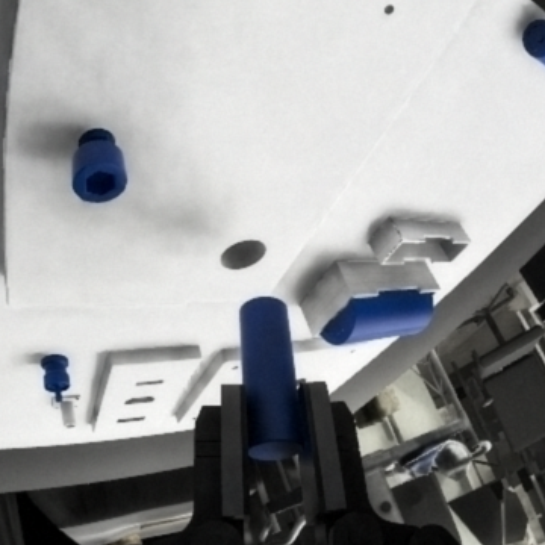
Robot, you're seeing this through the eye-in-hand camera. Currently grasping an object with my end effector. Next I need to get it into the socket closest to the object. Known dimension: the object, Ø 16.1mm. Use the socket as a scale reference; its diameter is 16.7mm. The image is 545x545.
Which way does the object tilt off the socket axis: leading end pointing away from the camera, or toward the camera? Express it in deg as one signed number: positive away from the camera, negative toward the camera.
12
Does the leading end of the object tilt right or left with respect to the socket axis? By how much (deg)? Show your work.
Leading end at [263, 310]
30 mm back along its center line: [270, 391]
If it were straight, that would be at [293, 393]
The difference has a component of 20.9 px left
At about 3.35 px/mm, that's 20.9 / 3.35 = 6.2 mm
Its back end leans asin(6.2 / 30) = 12° that way, so its leading end points right
So: right, 12°
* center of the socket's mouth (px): [243, 255]
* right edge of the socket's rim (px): [265, 247]
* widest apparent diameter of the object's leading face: 48 px
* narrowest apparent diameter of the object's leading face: 29 px
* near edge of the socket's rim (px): [238, 242]
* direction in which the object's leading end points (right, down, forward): [-0.07, -0.71, 0.70]
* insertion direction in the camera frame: [-0.31, -0.78, 0.54]
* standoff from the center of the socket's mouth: 23.1 mm
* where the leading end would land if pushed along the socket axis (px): [243, 255]
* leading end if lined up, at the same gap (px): [263, 310]
